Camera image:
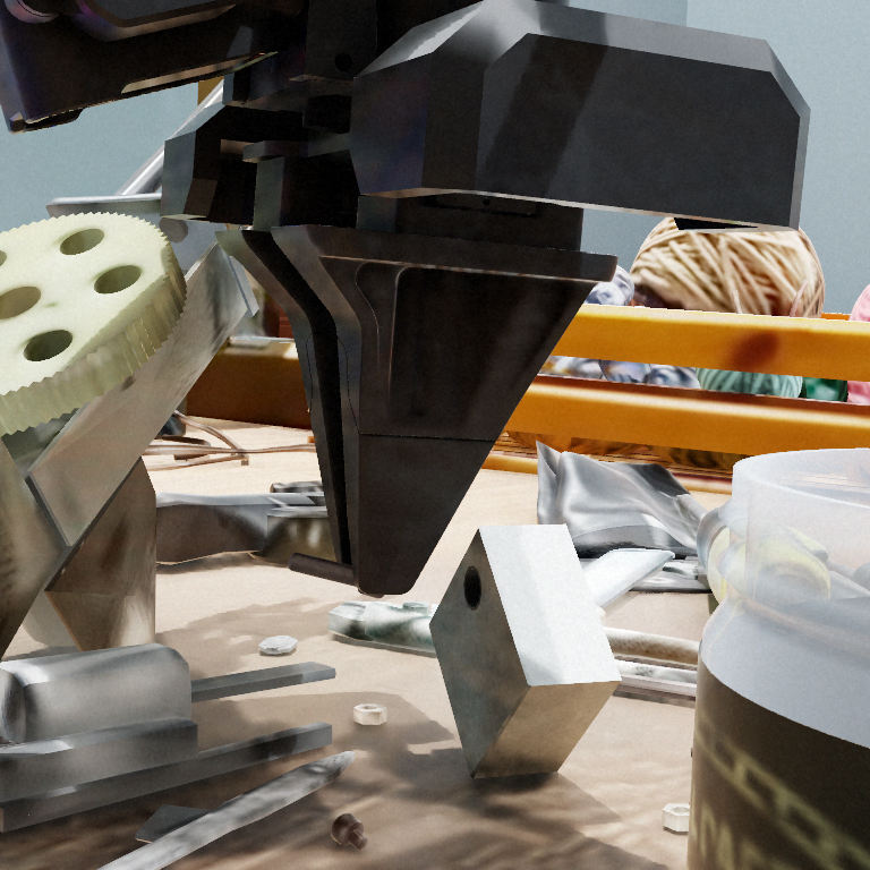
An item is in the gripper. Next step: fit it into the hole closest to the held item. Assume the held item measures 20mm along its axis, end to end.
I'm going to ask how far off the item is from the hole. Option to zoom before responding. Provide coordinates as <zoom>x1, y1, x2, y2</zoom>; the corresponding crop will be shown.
<zoom>240, 430, 560, 750</zoom>
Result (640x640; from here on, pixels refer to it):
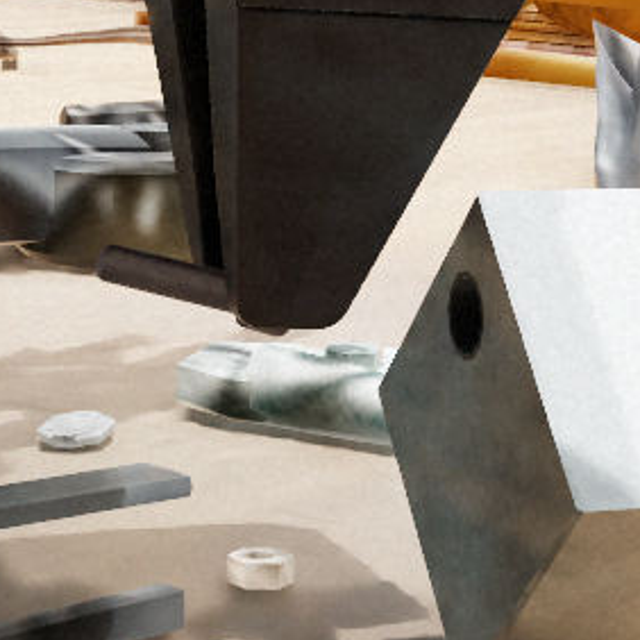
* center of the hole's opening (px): [465, 315]
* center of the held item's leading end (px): [289, 306]
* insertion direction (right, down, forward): [0.93, 0.00, 0.37]
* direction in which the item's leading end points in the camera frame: [0.91, 0.25, 0.34]
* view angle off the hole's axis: 67°
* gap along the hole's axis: 19.6 mm
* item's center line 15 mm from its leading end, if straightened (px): [146, 311]
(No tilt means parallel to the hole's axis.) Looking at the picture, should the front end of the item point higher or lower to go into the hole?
higher
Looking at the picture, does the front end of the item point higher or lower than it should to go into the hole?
lower
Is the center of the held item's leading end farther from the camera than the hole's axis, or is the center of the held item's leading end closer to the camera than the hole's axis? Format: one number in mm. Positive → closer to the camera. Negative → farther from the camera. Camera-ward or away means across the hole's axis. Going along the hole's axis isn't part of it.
0.8
